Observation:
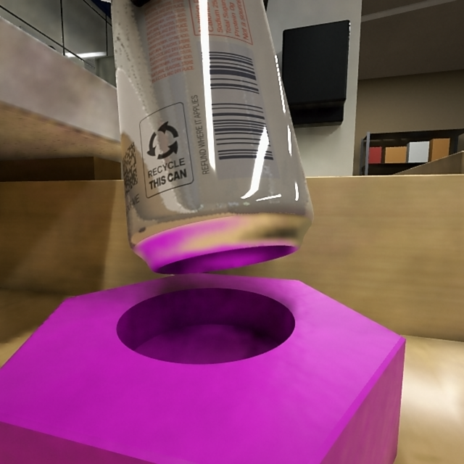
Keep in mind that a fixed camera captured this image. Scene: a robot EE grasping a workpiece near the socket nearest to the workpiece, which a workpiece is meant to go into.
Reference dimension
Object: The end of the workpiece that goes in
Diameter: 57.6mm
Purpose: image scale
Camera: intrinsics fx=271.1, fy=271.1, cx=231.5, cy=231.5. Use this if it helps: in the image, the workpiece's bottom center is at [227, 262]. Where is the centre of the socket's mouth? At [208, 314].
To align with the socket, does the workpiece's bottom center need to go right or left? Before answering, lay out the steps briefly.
Bottom at [227, 262], socket at [208, 314]
Gap along the axis ≈ 19.6 mm
Pushed straight in, it lands at [227, 321]
Its miss has a component of 19.1 px right
Scale that way ≈ 3.0 px/mm
Offset = 19.1 / 3.0 = 6.4 mm
Answer: Left
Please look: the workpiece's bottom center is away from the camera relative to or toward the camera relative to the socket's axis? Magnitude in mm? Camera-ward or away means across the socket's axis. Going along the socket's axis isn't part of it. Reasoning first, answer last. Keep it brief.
Bottom at [227, 262], socket at [208, 314]
Gap along the axis ≈ 19.6 mm
Pushed straight in, it lands at [227, 321]
Its miss has a component of 7.6 px toward the camera
Scale that way ≈ 1.26 px/mm
Offset = 7.6 / 1.26 = 6.0 mm
Answer: Toward, 6.0 mm
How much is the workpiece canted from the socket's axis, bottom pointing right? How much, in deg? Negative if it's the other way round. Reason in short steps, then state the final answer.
Bottom at [227, 262]
50 mm back along its center line: [205, 124]
If it were straight, that would be at [228, 96]
The difference has a component of 23.1 px left
At about 3.06 px/mm, that's 23.1 / 3.06 = 7.5 mm
Its rear end leans asin(7.5 / 50) = 9° that way, so its bottom points right
Answer: 9
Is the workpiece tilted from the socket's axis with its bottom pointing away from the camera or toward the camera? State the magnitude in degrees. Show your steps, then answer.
If it were straight, the workpiece would be seen about 78° from end-on
It's seen about 97° from end-on
Its rear end leans 97 - 78 = 19° away from the camera, so its bottom points toward the camera
Answer: Toward, 19 degrees
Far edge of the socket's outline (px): [210, 288]
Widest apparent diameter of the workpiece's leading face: 154 px
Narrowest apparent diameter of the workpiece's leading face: 20 px
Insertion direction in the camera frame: [-0.01, 0.99, 0.11]
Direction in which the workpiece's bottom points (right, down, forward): [0.16, 0.96, -0.23]
